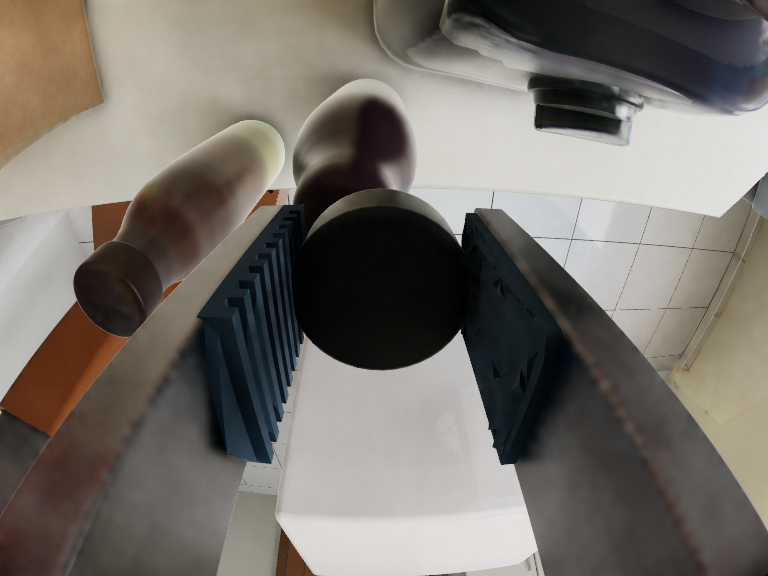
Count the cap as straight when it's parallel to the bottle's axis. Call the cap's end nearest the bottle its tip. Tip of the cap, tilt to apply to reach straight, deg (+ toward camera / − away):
8°

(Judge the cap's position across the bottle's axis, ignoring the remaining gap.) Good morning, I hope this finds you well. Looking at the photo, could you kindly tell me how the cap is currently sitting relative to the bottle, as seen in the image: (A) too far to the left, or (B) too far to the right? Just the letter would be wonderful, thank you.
B

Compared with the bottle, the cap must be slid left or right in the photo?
Left
